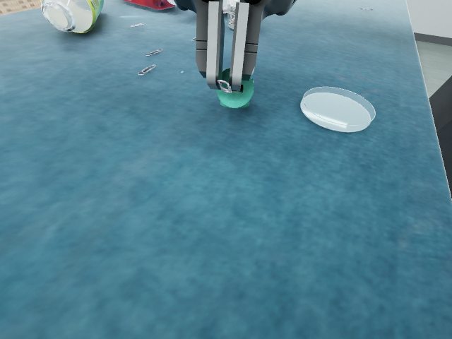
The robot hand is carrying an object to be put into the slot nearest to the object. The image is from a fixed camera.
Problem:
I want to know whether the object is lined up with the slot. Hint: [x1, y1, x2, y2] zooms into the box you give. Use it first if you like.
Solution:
[170, 40, 270, 140]
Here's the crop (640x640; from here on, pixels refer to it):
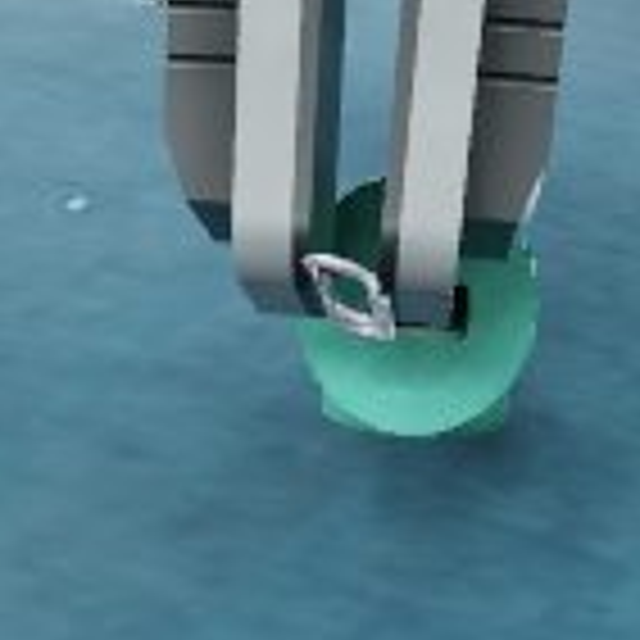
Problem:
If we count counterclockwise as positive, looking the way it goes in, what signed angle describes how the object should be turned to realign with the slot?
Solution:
13°
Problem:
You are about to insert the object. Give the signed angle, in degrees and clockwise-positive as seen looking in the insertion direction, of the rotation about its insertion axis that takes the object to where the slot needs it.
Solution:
-13°
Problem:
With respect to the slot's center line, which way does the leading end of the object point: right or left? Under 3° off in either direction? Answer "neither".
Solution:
neither
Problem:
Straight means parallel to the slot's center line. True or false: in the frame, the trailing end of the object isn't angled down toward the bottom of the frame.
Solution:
True
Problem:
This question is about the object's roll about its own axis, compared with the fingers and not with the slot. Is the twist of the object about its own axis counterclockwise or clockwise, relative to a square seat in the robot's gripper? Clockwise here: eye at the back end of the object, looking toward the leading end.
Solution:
clockwise
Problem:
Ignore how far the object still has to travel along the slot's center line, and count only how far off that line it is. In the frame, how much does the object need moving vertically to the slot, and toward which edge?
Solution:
1.8 mm, toward the top edge
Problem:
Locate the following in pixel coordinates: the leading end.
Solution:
(362, 330)
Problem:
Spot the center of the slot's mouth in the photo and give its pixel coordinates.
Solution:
(415, 309)
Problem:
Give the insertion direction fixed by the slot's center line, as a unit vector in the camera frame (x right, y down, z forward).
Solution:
[0.07, -0.46, 0.89]
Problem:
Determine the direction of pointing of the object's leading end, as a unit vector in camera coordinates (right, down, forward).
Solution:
[0.06, -0.24, 0.97]
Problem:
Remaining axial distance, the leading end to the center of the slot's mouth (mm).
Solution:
Hard to tell when looking along the axis: probably 0 to 10 mm. A side view would help.
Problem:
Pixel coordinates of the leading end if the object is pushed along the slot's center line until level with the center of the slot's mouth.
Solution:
(365, 326)
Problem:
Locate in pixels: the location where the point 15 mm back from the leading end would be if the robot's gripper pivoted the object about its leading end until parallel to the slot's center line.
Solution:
(352, 340)
